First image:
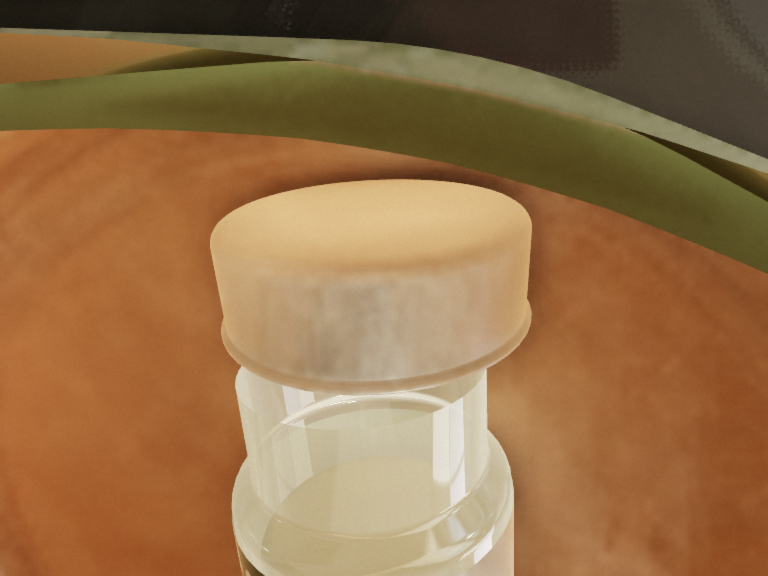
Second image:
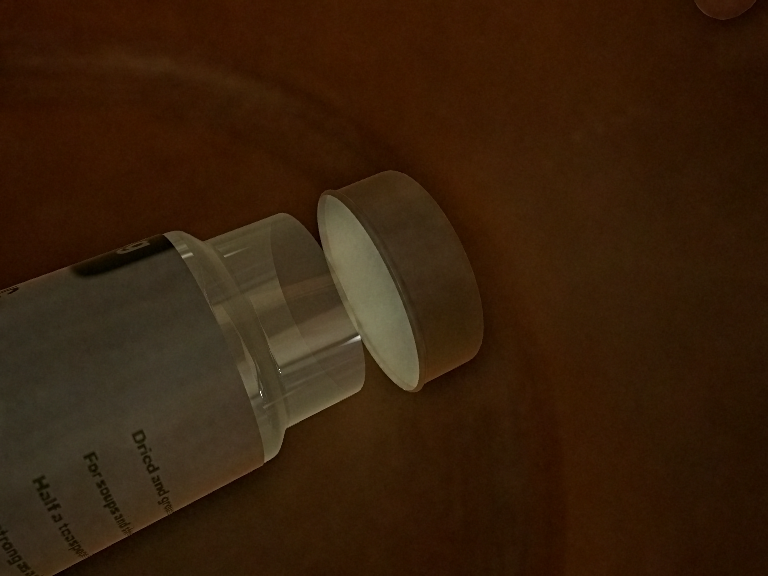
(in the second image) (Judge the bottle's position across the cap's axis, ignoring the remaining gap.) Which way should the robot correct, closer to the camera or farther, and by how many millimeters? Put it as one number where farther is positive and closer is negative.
-2.4 mm
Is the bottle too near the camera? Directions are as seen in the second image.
No
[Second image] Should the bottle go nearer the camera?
Yes
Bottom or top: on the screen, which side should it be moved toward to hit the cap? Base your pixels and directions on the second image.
bottom
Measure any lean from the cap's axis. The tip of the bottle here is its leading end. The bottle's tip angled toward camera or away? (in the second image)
away
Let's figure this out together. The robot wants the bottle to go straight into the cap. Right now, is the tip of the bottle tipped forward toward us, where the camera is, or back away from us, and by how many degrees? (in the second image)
Back away from us, 6 degrees.
